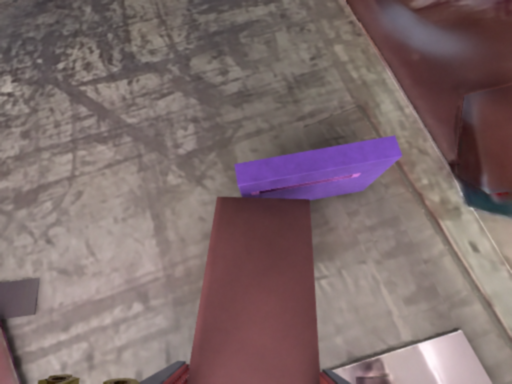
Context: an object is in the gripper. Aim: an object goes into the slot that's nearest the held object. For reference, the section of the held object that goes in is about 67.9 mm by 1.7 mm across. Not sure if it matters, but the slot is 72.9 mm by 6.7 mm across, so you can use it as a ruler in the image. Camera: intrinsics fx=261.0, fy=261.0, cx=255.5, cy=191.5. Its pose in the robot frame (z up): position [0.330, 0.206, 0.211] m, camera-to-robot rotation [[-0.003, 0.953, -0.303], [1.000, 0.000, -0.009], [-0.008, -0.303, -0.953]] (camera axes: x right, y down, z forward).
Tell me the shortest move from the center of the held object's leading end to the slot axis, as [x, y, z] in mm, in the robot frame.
[-5.9, 34.0, -6.2]
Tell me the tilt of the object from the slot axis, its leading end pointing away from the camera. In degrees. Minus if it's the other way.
17
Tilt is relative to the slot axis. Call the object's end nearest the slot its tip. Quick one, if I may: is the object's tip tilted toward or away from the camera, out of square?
Away
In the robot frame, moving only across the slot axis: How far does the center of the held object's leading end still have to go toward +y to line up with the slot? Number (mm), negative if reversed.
34
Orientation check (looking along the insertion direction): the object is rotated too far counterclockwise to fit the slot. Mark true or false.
False
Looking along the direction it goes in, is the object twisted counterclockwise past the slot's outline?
No.
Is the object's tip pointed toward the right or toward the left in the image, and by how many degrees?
Toward the right, 10°
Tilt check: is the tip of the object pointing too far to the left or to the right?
right
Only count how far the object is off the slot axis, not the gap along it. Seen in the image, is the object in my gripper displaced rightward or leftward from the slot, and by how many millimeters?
Leftward, 33 mm
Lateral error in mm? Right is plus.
-33 mm
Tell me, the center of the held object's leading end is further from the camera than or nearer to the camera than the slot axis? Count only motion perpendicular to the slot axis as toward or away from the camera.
nearer
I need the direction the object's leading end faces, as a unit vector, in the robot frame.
[-0.97, 0.06, -0.25]
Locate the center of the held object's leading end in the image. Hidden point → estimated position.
(263, 197)
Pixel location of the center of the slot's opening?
(305, 184)
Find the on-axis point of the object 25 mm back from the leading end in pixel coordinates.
(261, 228)
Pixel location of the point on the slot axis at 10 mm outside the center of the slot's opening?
(308, 196)
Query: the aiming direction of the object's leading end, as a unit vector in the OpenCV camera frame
[0.06, -0.84, 0.53]
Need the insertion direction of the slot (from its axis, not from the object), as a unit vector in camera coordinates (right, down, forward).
[-0.17, -0.94, 0.30]
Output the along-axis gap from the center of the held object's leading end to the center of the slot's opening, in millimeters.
7
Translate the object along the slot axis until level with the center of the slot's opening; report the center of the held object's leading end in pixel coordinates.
(261, 189)
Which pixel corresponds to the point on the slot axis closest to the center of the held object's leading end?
(307, 192)
